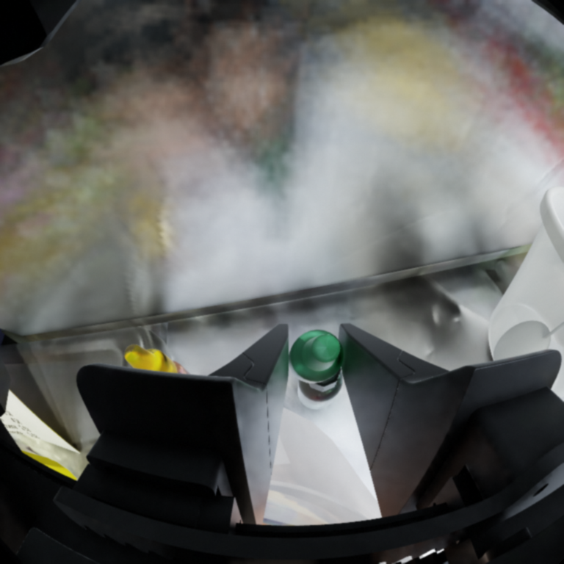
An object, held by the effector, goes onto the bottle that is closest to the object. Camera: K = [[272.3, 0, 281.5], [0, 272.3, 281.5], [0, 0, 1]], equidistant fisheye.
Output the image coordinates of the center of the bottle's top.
[323, 369]

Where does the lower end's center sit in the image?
[313, 359]

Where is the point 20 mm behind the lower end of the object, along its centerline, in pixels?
[318, 351]

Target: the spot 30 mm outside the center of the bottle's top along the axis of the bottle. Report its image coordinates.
[326, 344]

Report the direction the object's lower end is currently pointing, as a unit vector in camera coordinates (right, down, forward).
[0.02, 0.40, 0.92]

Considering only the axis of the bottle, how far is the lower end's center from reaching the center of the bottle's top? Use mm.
11 mm

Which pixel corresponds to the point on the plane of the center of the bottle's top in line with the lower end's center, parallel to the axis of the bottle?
[312, 367]

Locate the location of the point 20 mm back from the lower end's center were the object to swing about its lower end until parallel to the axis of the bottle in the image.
[313, 340]

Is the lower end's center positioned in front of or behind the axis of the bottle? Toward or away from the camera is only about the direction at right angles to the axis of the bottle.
behind

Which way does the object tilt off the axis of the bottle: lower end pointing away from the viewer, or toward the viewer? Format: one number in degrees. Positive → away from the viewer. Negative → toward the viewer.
11.4

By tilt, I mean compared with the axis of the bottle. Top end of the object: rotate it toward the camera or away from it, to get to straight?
Away

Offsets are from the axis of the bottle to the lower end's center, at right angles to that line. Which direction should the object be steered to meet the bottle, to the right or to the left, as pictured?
It should be steered to the right.

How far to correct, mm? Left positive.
-5 mm
